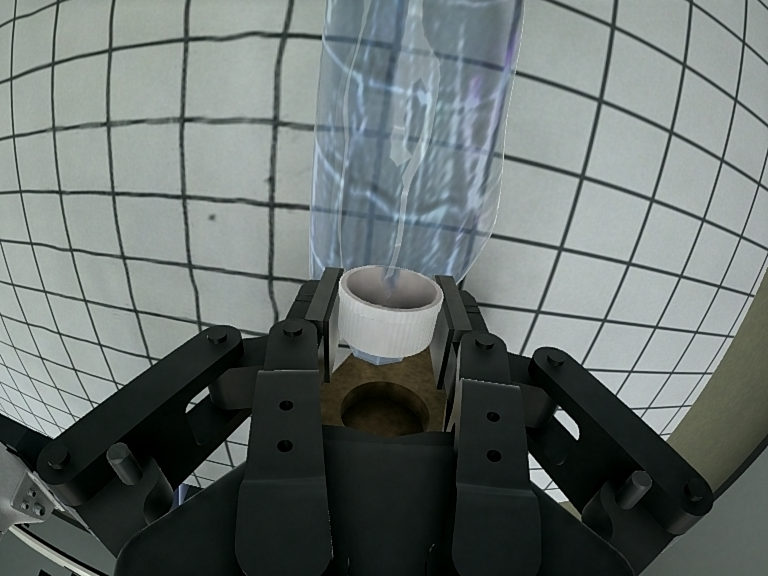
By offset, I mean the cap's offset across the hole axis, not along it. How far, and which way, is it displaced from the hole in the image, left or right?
5 mm left
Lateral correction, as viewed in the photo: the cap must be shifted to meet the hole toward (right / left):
Right
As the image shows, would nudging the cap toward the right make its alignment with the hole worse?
No
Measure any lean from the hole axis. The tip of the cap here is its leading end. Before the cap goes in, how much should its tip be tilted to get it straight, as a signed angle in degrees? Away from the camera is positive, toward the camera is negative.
+3.7°
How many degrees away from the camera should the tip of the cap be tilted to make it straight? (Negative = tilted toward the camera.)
3.7°
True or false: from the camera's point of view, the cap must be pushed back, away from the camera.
False
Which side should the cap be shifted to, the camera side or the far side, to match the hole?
The camera side, 10 mm.
